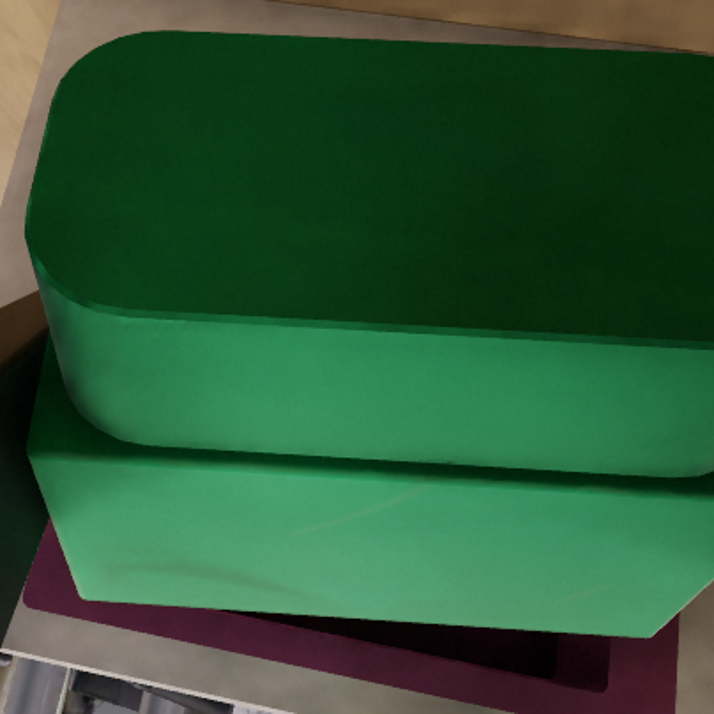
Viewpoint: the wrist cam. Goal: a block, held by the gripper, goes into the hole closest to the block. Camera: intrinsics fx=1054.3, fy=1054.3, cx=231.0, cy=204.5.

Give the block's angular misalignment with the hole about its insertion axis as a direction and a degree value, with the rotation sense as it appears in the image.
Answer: anticlockwise 8 deg

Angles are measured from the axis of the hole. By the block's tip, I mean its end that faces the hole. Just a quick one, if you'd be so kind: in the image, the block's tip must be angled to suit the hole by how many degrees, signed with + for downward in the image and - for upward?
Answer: -16°

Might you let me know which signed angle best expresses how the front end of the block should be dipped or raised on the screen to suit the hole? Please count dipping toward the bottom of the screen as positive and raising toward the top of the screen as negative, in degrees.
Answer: -16°

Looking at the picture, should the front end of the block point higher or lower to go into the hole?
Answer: higher

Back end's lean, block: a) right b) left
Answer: a

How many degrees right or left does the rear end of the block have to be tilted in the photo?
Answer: 5° left.
